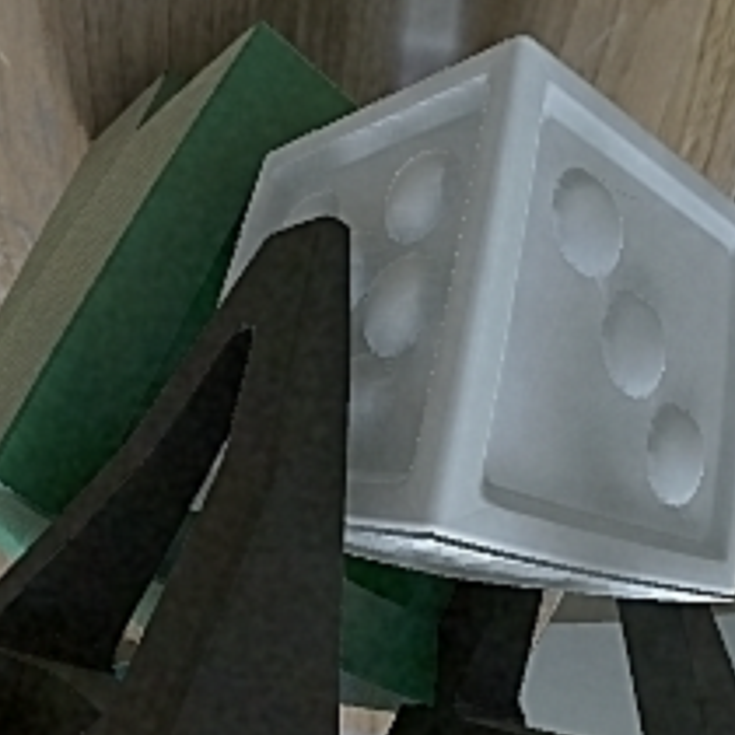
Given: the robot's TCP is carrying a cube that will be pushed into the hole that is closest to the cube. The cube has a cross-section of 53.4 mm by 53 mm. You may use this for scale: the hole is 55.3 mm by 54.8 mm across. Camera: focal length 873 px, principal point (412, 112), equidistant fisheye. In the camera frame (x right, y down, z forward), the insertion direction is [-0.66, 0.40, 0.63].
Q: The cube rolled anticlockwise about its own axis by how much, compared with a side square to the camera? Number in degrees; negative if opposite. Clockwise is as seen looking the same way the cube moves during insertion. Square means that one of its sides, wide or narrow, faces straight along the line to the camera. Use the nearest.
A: -23

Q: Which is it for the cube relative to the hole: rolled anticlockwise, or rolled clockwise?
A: Anticlockwise

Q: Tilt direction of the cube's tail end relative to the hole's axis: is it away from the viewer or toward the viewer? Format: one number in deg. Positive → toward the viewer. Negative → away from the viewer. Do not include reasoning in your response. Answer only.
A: 4

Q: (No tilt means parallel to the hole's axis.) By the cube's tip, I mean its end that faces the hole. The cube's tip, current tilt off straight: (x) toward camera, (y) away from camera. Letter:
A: y

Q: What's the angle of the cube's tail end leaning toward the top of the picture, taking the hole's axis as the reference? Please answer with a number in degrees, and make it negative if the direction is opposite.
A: -7

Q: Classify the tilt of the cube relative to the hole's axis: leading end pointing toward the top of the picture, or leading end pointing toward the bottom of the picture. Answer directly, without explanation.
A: Up

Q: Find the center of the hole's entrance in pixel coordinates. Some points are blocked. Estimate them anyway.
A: (334, 387)

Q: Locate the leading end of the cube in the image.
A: (358, 378)

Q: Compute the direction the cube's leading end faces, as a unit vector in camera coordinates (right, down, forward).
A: [-0.65, 0.28, 0.71]

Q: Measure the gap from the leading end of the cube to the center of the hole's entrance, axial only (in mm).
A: 6.9

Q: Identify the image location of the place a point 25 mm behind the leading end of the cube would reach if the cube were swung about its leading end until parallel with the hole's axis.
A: (473, 342)

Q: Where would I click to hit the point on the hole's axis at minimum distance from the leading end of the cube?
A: (360, 379)

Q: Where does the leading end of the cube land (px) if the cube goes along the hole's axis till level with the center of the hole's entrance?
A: (331, 386)
